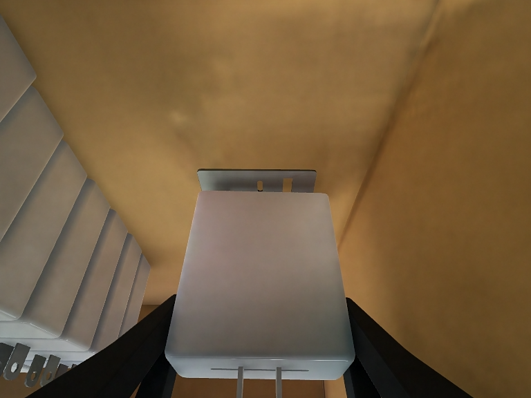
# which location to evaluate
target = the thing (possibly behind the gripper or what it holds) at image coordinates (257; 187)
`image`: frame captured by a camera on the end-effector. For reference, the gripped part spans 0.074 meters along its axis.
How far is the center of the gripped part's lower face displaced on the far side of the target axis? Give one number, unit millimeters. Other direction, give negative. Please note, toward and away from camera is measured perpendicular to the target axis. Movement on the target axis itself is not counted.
3
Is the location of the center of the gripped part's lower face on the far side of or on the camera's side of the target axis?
far side
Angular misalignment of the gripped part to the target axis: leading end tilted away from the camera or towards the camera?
away
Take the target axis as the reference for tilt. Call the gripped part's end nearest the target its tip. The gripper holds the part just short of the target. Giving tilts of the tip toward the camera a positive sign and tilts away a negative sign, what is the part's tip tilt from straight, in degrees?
-5.1°
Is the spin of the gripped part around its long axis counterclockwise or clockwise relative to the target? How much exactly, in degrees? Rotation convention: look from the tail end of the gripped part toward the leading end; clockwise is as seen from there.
clockwise, 1.4°
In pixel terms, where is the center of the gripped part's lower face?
(263, 211)
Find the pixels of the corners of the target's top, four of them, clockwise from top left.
(195, 170), (317, 170), (311, 203), (204, 202)
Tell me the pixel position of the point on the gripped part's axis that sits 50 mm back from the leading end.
(260, 329)
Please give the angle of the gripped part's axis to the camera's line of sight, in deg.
50.1°
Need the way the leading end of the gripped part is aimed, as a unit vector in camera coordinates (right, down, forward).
[0.01, -0.74, 0.67]
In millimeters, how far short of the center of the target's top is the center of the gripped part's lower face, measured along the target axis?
11 mm
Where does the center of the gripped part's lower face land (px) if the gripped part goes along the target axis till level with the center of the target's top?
(263, 191)
